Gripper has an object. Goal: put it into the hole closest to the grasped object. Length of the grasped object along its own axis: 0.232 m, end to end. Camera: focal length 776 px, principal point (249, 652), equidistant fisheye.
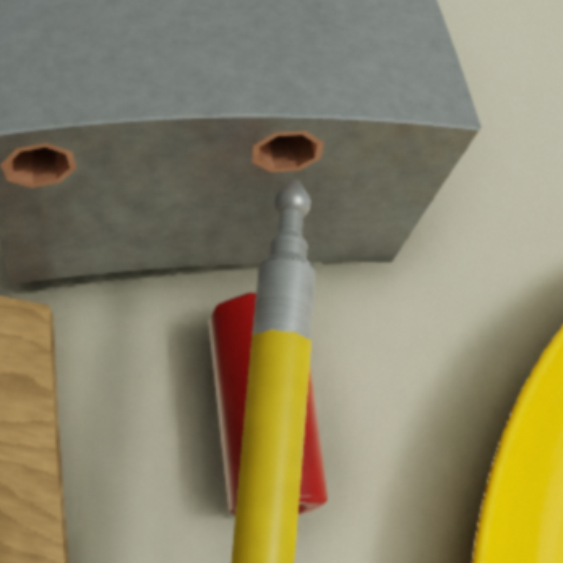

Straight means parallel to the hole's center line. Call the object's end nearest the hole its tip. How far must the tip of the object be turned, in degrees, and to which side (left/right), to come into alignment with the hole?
12 degrees, left

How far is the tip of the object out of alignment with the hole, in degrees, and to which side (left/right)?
12 degrees, right

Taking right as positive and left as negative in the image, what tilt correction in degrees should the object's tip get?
-12°

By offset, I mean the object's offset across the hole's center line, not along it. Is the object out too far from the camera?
No
